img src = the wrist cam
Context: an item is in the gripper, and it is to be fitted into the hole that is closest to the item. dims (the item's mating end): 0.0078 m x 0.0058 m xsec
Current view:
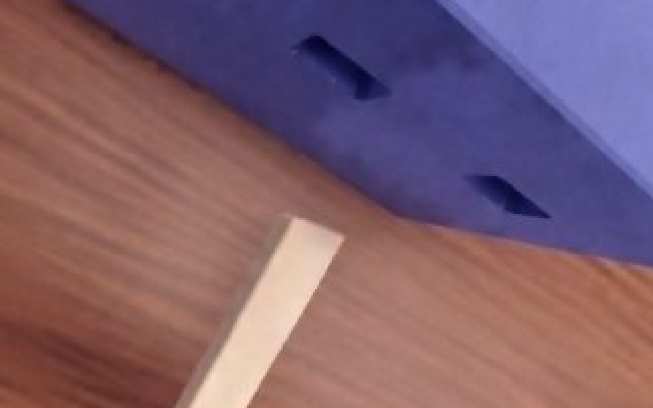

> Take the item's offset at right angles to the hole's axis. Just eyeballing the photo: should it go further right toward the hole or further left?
It should go further left.

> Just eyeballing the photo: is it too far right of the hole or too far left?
It's too far right.

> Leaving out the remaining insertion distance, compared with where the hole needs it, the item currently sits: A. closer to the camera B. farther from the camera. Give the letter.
A

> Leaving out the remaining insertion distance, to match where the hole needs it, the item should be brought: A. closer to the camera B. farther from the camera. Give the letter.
B
